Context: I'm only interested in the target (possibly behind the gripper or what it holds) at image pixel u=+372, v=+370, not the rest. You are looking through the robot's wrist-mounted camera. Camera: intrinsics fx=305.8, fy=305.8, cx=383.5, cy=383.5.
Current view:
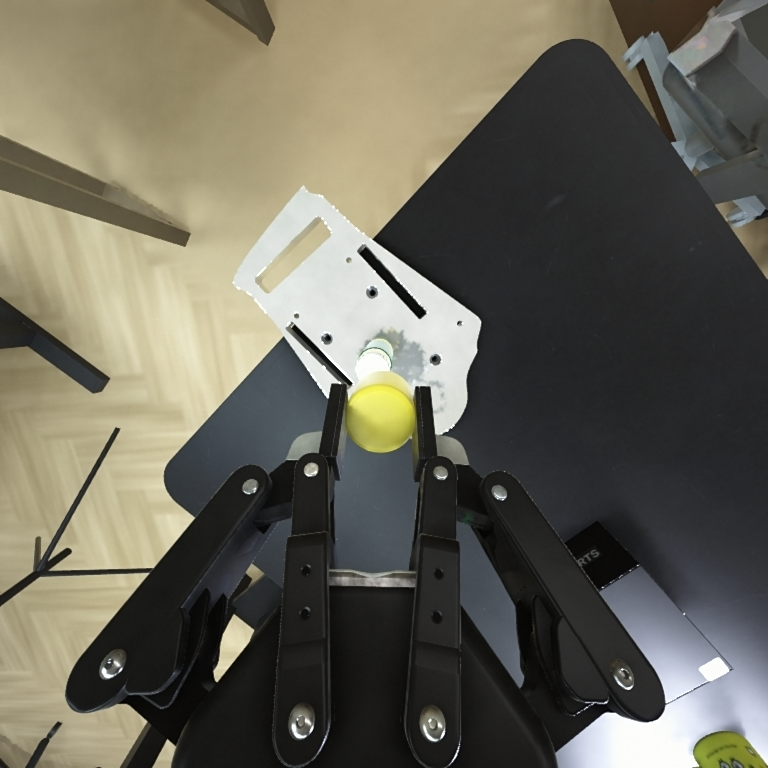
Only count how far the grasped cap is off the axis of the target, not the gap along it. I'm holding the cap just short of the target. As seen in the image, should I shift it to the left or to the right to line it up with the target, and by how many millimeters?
To the left, 10.6 mm

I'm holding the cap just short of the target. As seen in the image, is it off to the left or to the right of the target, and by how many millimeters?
To the right, 10.6 mm
